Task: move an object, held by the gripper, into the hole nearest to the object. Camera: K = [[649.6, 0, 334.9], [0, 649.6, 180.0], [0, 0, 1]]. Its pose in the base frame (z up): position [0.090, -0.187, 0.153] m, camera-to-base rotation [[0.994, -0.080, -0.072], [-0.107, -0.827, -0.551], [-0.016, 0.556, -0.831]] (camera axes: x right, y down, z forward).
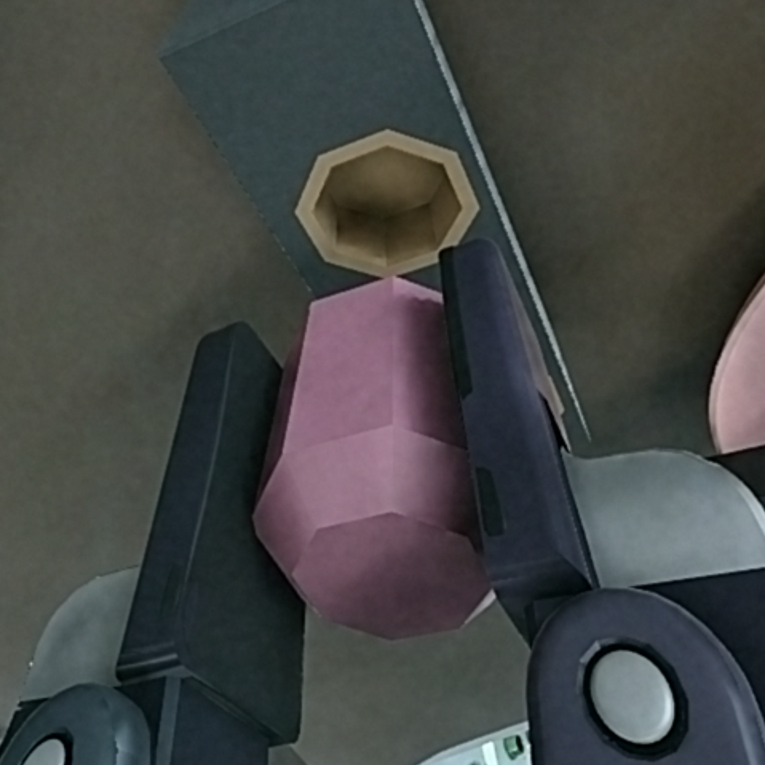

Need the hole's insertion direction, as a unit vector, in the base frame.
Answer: [0.00, 0.00, -1.00]

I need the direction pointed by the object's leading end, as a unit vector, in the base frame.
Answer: [0.05, -0.15, -0.99]

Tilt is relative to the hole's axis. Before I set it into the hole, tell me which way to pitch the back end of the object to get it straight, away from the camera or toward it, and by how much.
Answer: Away from the camera by 9°

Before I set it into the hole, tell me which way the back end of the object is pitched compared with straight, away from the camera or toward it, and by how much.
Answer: Toward the camera by 9°

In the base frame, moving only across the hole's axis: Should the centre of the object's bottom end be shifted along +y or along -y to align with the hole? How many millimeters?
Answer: -y, 10.3 mm

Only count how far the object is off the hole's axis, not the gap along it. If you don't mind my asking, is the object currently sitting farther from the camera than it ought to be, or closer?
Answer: closer

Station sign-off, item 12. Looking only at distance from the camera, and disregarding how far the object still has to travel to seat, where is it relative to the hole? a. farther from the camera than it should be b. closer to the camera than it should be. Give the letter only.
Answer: b

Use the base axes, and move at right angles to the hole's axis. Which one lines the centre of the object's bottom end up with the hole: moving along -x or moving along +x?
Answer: +x

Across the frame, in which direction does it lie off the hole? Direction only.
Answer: left

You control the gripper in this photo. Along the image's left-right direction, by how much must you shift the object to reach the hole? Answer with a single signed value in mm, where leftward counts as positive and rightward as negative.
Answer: -1.1 mm

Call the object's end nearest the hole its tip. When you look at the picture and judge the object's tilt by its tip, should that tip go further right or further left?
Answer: The tip should go further left.

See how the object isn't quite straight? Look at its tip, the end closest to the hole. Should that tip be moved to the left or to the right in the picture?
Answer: Left
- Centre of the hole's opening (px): [386, 210]
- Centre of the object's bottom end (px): [392, 366]
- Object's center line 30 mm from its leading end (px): [391, 580]
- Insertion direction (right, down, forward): [0.02, -0.56, 0.83]
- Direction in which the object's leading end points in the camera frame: [0.08, -0.43, 0.90]
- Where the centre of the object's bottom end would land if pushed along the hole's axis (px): [378, 169]
